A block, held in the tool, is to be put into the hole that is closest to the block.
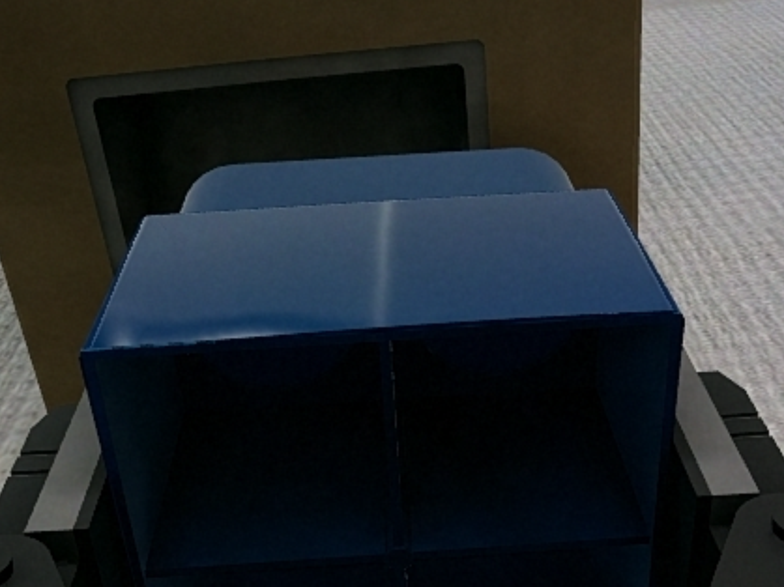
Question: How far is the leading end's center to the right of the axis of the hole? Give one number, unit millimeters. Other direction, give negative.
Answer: 15
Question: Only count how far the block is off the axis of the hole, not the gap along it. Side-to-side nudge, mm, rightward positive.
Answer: -15 mm
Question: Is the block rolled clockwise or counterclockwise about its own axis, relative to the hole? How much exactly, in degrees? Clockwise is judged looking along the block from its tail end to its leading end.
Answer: 2° clockwise
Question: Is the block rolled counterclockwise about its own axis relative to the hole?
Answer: no
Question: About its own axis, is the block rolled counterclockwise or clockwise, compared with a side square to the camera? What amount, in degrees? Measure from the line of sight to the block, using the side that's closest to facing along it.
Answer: 1° counterclockwise
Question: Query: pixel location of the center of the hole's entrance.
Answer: (303, 252)
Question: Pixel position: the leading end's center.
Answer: (387, 330)
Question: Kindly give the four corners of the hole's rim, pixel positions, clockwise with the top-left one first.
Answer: (90, 98), (463, 62), (484, 383), (167, 414)
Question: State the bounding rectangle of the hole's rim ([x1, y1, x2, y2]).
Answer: [90, 62, 484, 414]
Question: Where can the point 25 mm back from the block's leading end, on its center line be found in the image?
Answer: (390, 412)
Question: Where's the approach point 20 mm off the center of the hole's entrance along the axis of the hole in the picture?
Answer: (298, 300)
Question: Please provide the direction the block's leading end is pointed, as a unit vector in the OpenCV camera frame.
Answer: [-0.05, -0.51, 0.86]
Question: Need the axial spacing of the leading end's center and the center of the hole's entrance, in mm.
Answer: 28
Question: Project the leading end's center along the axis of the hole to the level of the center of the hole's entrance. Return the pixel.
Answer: (383, 260)
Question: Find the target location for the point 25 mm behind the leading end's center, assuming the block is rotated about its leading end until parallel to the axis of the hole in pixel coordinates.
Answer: (391, 410)
